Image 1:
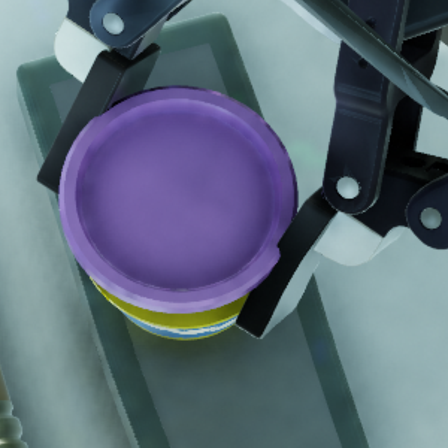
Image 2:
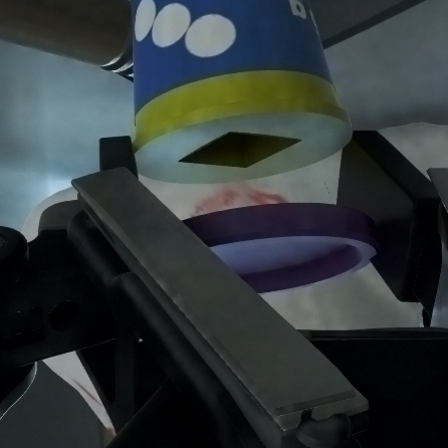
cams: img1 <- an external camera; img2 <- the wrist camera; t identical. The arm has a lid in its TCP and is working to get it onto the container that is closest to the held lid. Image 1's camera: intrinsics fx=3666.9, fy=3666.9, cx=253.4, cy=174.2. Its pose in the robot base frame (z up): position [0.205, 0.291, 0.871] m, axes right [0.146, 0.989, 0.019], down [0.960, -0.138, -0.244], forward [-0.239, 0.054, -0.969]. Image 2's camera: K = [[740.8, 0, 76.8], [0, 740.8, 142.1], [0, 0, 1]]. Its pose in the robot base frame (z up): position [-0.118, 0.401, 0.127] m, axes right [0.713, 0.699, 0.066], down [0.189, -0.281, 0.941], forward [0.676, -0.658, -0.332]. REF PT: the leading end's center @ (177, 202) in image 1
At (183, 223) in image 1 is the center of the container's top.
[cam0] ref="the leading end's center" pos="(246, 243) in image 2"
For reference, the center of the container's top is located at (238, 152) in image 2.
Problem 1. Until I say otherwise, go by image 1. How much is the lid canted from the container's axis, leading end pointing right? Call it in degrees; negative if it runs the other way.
-3

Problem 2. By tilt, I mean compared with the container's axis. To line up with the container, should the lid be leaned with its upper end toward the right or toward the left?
Its upper end should be leaned toward the left.

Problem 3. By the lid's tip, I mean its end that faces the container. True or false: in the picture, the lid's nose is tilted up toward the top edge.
False

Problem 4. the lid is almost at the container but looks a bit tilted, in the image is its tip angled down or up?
its tip is angled down.
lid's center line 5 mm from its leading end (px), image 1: (179, 195)
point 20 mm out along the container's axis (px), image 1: (183, 202)
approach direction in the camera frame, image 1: [-0.02, 0.24, 0.97]
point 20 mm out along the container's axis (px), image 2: (251, 242)
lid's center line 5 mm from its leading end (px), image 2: (250, 267)
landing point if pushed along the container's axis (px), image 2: (233, 154)
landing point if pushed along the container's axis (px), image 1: (178, 223)

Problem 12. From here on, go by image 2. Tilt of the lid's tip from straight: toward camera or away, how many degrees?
Away, 5°

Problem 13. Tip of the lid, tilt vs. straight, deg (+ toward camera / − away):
-5°

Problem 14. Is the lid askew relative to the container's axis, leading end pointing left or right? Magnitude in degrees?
left, 1 degree
